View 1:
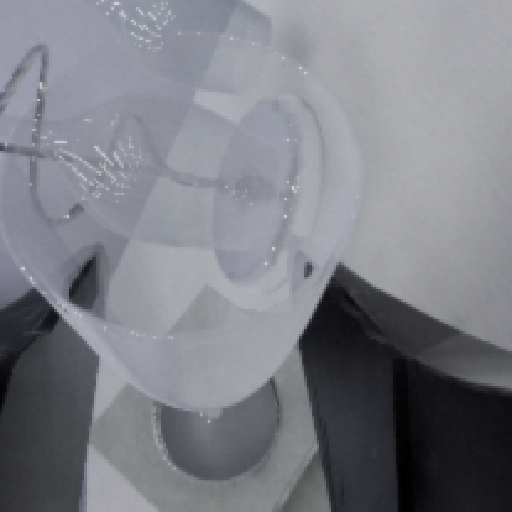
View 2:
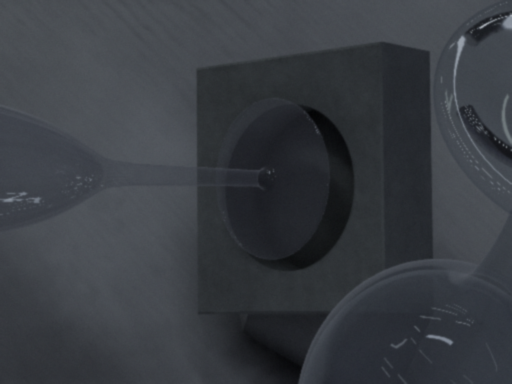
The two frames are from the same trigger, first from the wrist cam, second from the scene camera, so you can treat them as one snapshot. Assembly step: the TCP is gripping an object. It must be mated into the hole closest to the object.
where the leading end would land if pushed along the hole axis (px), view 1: (216, 415)
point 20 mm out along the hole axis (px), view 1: (210, 396)
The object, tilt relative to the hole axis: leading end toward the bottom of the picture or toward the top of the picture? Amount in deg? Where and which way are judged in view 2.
up, 2 degrees
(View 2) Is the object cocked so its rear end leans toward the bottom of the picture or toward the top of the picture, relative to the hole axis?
down
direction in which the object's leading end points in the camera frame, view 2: [0.72, 0.02, 0.69]
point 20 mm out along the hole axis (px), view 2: (250, 184)
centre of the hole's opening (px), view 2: (287, 187)
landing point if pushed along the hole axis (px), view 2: (282, 179)
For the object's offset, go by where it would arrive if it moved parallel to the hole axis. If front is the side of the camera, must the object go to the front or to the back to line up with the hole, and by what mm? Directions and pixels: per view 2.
To the front, 2.6 mm.
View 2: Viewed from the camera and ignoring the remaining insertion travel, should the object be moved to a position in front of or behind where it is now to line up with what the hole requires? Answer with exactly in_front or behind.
in_front
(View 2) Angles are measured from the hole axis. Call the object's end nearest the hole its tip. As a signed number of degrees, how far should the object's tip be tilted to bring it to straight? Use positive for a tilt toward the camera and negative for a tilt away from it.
-5°
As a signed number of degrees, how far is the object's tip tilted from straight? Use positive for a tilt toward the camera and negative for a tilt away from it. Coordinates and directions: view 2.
+5°
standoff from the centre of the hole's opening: 5.5 mm
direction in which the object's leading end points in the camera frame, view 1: [0.02, 0.56, 0.83]
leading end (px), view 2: (272, 178)
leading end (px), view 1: (214, 413)
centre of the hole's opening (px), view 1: (215, 407)
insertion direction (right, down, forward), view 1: [0.11, 0.59, 0.80]
